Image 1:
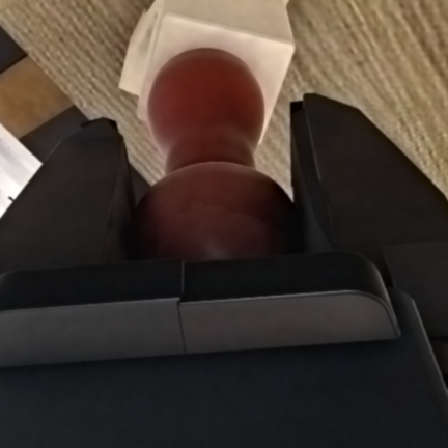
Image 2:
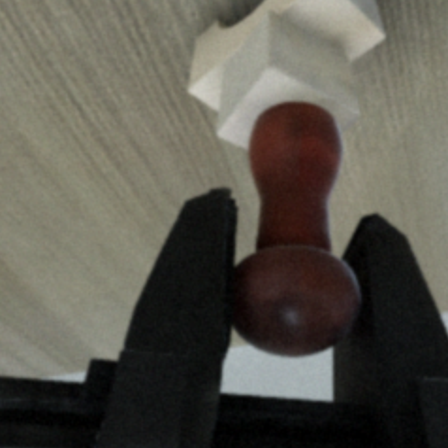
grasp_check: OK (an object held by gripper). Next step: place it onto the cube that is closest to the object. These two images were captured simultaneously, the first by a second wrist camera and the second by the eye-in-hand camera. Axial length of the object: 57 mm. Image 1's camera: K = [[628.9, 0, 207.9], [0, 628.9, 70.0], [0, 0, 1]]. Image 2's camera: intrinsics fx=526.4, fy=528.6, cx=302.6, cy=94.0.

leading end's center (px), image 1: (204, 94)
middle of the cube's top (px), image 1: (214, 85)
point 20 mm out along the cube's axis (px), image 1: (214, 139)
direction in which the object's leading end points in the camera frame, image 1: [-0.04, -0.46, 0.88]
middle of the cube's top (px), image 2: (287, 126)
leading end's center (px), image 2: (296, 131)
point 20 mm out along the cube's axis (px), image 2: (290, 183)
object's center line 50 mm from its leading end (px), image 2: (292, 312)
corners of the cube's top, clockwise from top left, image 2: (270, 67), (363, 116), (301, 175), (212, 136)
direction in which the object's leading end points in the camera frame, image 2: [0.01, -0.68, 0.74]
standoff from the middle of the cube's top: 2.3 mm
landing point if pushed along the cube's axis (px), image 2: (295, 125)
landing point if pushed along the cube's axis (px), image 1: (204, 88)

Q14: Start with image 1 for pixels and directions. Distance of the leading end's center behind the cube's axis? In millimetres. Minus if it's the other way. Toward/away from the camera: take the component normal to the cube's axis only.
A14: 1.0

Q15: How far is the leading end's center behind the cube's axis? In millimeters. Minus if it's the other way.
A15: 1.0

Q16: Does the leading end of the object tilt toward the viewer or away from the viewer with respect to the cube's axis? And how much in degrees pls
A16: away, 2.9°

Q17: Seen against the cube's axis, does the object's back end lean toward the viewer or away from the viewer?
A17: toward

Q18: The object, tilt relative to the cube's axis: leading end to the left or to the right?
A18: left

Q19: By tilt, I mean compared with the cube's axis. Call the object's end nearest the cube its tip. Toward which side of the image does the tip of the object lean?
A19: Left

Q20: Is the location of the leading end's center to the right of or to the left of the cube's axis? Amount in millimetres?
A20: left, 2.1 mm

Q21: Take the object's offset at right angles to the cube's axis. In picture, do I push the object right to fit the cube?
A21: Yes
